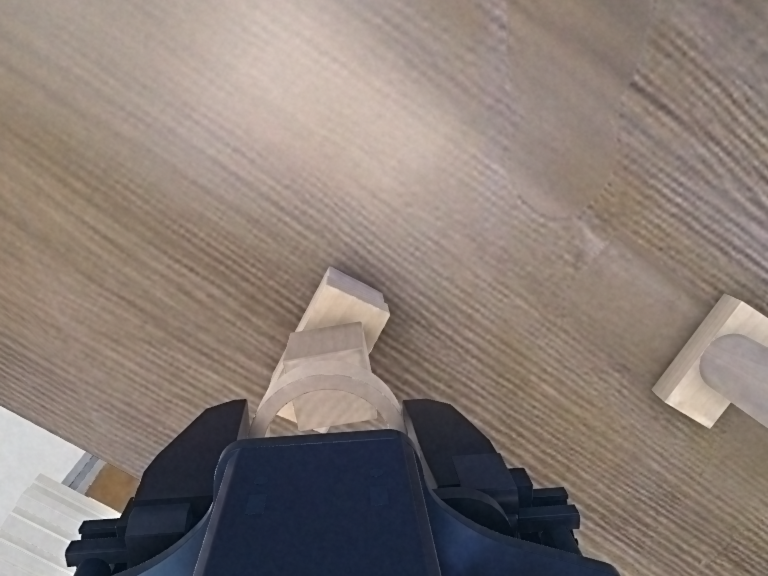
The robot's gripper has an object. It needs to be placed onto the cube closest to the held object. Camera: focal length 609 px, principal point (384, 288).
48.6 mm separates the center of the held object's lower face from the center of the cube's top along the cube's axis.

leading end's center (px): (330, 432)
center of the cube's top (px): (330, 390)
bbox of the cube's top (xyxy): [281, 346, 377, 433]
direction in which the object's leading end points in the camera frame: [-0.07, -0.11, 0.99]
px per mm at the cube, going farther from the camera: 2.6
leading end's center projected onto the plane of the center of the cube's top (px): (333, 366)
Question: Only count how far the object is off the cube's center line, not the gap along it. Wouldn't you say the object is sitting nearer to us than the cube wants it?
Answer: Yes
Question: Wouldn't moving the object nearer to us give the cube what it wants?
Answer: No
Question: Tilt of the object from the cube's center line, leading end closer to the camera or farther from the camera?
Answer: farther
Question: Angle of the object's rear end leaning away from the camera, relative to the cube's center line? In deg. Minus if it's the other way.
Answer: -8.4
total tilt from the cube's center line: 8.4 degrees
